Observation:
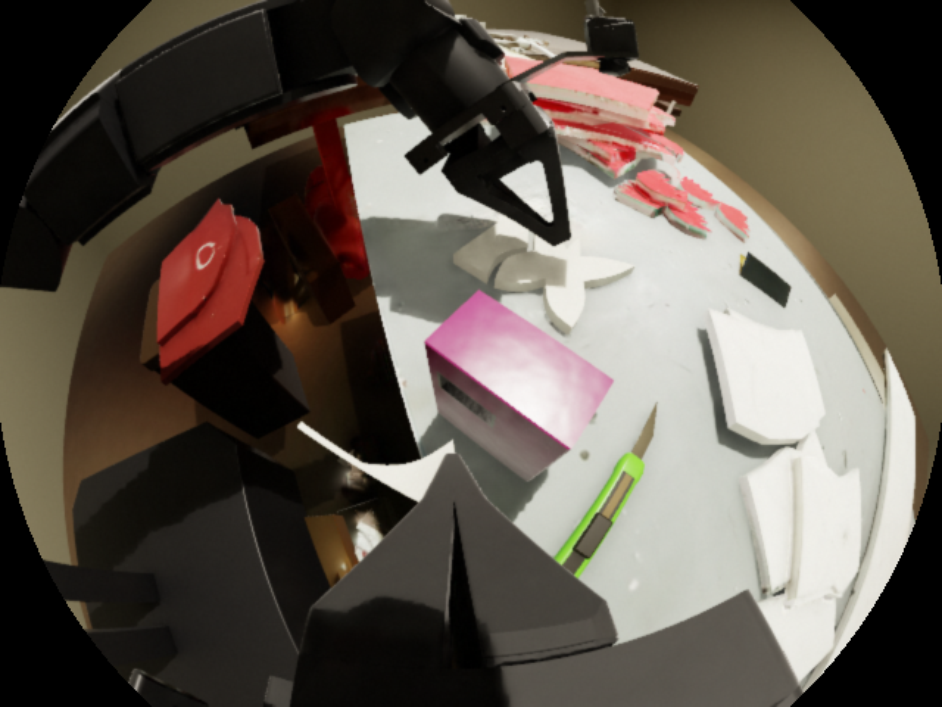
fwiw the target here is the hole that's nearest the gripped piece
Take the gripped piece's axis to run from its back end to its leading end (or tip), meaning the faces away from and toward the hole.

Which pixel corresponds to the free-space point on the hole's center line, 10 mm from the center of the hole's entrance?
(448, 418)
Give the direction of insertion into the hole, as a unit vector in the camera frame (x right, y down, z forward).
[0.63, -0.66, 0.40]
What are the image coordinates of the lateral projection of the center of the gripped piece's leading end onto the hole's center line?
(439, 429)
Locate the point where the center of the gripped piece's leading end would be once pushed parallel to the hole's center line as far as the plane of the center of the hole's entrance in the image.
(478, 413)
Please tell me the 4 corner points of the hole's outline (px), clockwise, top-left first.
(439, 373), (492, 414), (490, 425), (441, 387)
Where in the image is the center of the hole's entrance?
(465, 400)
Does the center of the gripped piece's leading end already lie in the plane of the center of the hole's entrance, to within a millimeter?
No
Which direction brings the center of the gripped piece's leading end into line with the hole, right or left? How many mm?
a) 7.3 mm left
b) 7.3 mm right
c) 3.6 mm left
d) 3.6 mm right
a
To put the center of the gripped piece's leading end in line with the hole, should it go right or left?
Left
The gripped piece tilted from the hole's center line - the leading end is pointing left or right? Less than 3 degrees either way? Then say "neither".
Left
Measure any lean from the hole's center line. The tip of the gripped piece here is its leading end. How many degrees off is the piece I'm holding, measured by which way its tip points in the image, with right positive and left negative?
-13.4°
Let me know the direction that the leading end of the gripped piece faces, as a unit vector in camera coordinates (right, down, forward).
[0.43, -0.77, 0.46]
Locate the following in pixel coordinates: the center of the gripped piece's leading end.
(453, 442)
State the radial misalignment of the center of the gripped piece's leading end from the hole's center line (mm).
7.4 mm
